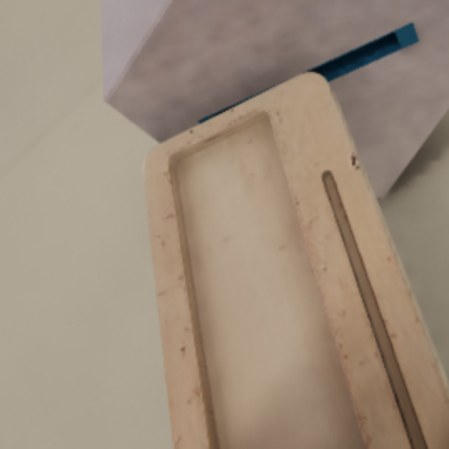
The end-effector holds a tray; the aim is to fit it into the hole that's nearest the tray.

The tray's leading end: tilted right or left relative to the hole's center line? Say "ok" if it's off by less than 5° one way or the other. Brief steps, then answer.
Leading end at (231, 116)
50 mm back along its center line: (268, 272)
If it were straight, that would be at (262, 273)
The difference has a component of 5.5 px right
At about 3.97 px/mm, that's 5.5 / 3.97 = 1.4 mm
Its tail end leans asin(1.4 / 50) = 2° that way, so its leading end points left
Answer: ok

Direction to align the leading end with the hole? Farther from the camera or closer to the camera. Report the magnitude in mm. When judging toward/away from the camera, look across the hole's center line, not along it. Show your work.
Leading end at (231, 116), hole at (304, 82)
Gap along the axis ≈ 9.5 mm
Pushed straight in, it lands at (226, 92)
Its miss has a component of 10.0 px closer to the camera
Scale that way ≈ 1.98 px/mm
Offset = 10.0 / 1.98 = 5.1 mm
Answer: 5.1 mm farther
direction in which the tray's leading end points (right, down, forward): [-0.21, -0.80, 0.56]
